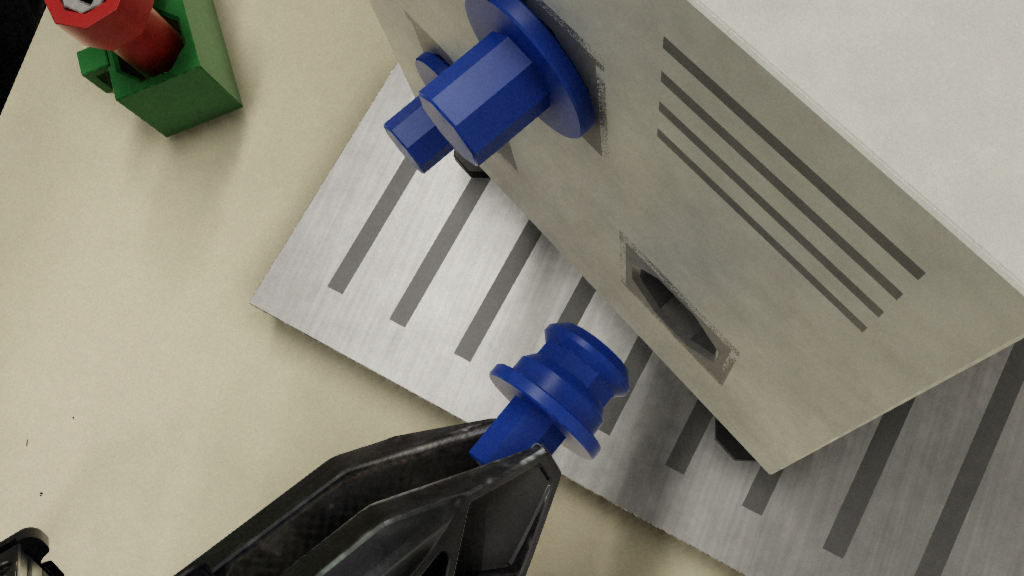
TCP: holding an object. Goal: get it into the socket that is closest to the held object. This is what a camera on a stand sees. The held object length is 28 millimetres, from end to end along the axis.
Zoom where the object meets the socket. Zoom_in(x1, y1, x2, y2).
zoom_in(410, 180, 770, 540)
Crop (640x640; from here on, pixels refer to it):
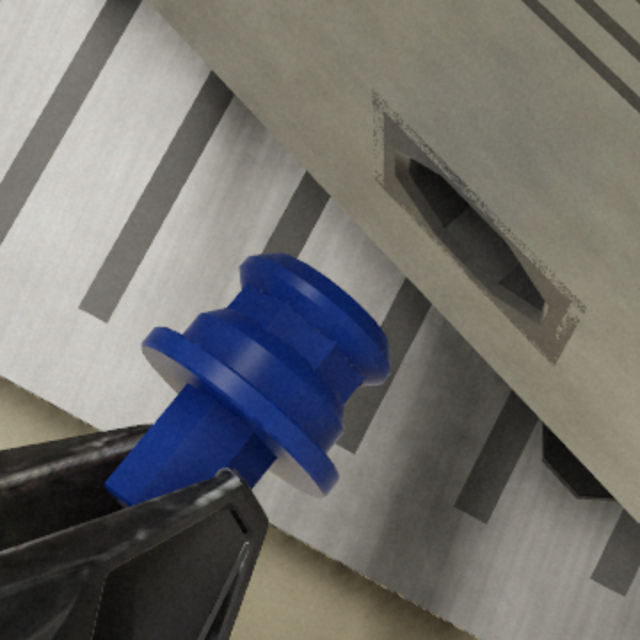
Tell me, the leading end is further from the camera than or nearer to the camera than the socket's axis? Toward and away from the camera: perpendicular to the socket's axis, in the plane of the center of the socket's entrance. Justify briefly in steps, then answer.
Leading end at (329, 300), socket at (469, 236)
Gap along the axis ≈ 13.8 mm
Pushed straight in, it lands at (434, 209)
Its miss has a component of 8.2 px further from the camera
Scale that way ≈ 2.13 px/mm
Offset = 8.2 / 2.13 = 3.8 mm
Final answer: further
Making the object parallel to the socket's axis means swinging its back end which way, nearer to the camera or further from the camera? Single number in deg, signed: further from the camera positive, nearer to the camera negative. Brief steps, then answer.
If it were straight, the object would be seen about 83° from end-on
It's seen about 77° from end-on
Its back end leans 83 - 77 = 6° nearer to the camera, so its leading end points further from the camera
Final answer: 6
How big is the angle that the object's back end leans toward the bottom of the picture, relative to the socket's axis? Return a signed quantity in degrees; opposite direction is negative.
10
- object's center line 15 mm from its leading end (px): (233, 418)
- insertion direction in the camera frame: [0.76, -0.65, 0.09]
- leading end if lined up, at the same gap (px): (362, 330)
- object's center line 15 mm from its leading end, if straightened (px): (214, 401)
